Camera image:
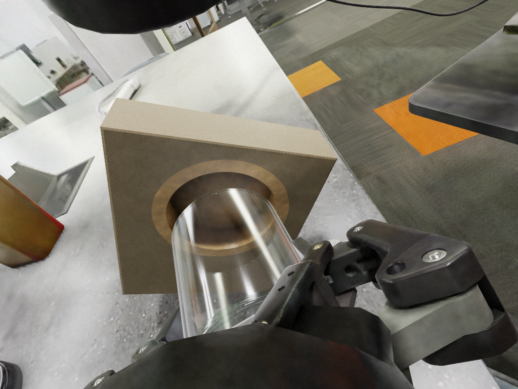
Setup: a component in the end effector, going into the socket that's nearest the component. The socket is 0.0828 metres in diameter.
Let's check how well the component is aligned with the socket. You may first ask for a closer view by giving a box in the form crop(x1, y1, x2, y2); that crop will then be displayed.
crop(120, 140, 350, 370)
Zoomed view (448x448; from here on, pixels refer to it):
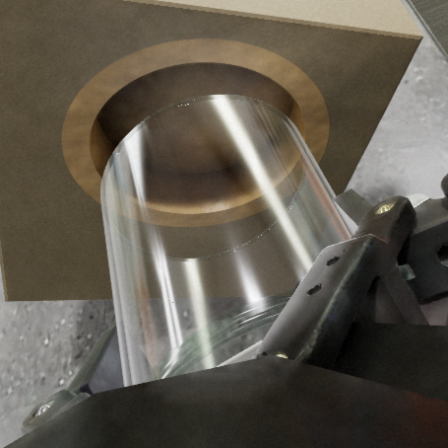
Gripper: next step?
Tilt the component's rear end 8.8° to the left and 9.6° further from the camera, pivoting on its leading end. Shift the component 1.6 mm to the left and 11.0 mm nearer to the camera. Then guide it straight in.
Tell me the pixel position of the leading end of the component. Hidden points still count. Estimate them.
[208, 183]
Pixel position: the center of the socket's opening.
[201, 147]
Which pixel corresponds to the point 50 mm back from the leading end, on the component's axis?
[243, 282]
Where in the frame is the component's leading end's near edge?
[198, 94]
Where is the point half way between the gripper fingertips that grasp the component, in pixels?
[243, 275]
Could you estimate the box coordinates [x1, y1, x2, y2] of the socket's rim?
[89, 62, 305, 213]
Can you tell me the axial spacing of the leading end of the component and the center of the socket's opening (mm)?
8.9 mm
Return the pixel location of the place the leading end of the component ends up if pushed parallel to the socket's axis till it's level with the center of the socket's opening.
[207, 166]
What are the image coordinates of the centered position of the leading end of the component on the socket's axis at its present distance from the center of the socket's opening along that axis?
[203, 164]
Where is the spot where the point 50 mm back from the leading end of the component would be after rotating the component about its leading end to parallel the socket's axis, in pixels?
[220, 302]
